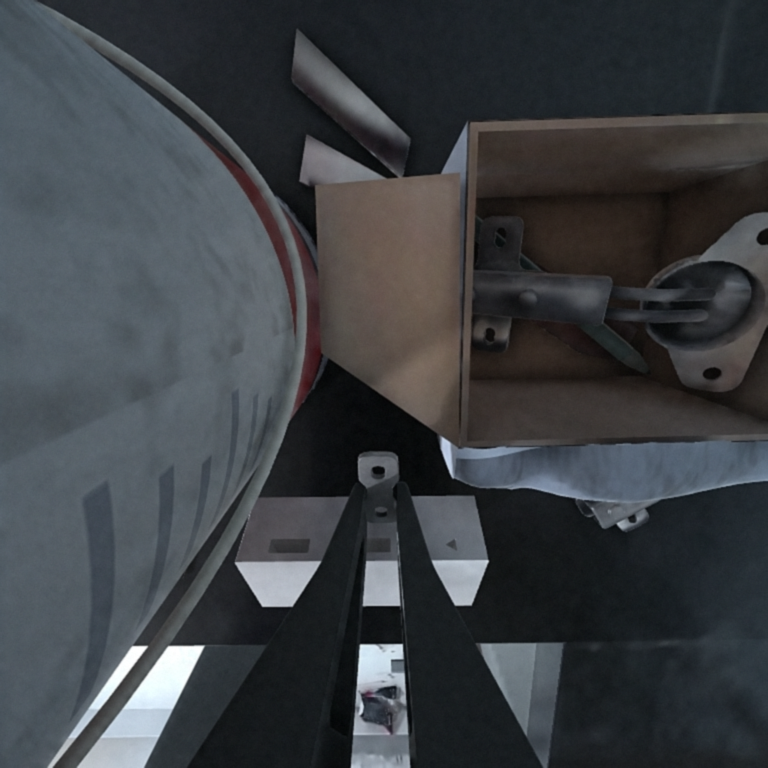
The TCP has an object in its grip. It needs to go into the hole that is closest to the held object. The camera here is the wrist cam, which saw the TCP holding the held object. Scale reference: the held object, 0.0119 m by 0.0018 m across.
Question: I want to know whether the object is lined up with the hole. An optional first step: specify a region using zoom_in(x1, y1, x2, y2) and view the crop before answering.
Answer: zoom_in(300, 420, 460, 580)
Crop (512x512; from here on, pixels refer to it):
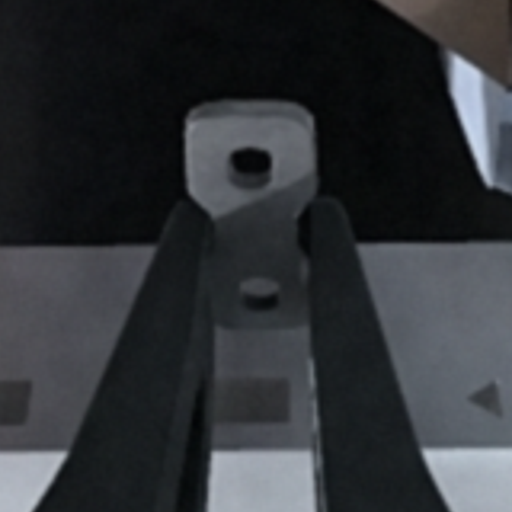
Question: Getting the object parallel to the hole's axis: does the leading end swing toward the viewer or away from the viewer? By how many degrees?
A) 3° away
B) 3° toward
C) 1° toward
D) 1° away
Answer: B
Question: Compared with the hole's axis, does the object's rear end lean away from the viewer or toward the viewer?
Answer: toward
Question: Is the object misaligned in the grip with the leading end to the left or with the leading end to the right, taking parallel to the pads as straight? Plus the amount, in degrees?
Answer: 0°
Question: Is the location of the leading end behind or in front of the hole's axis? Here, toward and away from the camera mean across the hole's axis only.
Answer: in front
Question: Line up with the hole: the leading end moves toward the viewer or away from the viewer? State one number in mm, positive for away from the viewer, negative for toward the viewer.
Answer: +3
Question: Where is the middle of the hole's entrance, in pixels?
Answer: (226, 400)
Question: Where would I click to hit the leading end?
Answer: (262, 324)
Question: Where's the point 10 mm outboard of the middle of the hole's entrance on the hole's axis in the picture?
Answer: (223, 360)
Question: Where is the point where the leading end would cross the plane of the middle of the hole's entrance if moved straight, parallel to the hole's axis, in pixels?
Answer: (265, 423)
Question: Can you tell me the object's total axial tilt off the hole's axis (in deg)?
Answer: 3°
